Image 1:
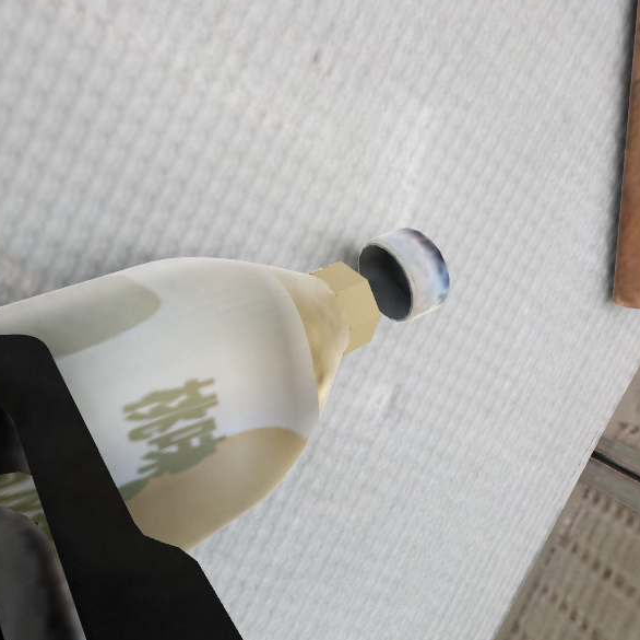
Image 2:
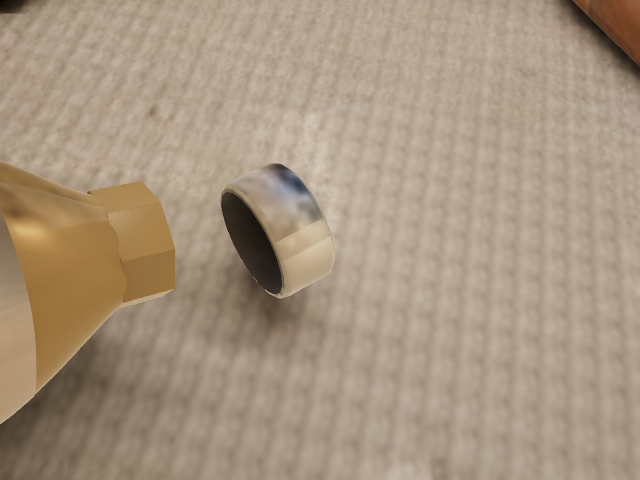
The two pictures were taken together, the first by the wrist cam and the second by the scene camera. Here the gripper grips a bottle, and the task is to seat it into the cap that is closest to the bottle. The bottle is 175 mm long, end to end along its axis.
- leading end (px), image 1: [344, 303]
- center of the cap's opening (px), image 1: [383, 282]
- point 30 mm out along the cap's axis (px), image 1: [317, 311]
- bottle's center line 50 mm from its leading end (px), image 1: [218, 361]
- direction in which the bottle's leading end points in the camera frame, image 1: [0.83, -0.31, 0.45]
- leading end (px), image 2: [152, 239]
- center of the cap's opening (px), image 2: [251, 243]
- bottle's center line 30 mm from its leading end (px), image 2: [30, 268]
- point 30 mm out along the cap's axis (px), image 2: [153, 293]
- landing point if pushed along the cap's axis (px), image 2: [239, 197]
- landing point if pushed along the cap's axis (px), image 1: [406, 276]

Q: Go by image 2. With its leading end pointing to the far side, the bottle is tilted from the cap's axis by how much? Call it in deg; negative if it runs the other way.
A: 9

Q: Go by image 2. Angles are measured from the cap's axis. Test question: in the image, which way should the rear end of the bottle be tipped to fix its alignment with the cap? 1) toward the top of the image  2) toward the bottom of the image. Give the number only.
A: 2

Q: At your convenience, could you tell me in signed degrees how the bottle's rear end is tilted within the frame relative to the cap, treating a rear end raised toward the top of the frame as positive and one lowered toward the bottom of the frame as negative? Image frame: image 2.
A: +12°

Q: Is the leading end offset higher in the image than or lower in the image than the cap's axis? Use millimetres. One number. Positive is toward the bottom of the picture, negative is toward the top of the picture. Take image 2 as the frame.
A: -12.6

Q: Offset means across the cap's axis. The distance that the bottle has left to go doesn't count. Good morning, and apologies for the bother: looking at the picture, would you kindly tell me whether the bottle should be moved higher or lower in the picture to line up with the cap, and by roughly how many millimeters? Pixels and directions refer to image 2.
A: Lower, by 12.6 mm

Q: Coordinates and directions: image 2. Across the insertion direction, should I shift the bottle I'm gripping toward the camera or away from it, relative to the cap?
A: I should shift it away from the camera.

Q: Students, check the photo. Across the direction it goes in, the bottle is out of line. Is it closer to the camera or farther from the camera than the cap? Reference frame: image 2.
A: Closer
